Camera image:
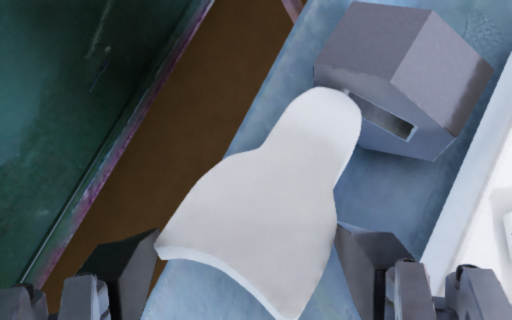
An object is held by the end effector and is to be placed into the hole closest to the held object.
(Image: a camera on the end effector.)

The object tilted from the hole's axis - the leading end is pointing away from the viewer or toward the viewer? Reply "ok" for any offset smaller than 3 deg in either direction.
Away
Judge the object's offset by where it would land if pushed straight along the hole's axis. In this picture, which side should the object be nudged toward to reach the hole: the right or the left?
It should be nudged toward the right.
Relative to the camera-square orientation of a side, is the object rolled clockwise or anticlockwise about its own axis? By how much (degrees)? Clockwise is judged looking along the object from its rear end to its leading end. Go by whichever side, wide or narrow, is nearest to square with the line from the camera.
Anticlockwise, 9 deg
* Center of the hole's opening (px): (376, 115)
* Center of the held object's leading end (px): (339, 102)
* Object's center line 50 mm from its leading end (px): (274, 202)
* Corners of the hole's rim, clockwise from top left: (344, 88), (415, 126), (405, 140), (341, 105)
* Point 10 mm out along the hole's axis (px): (363, 136)
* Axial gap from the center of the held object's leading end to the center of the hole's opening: 0.28 cm
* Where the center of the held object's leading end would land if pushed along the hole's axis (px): (342, 97)
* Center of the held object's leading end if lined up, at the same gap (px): (372, 121)
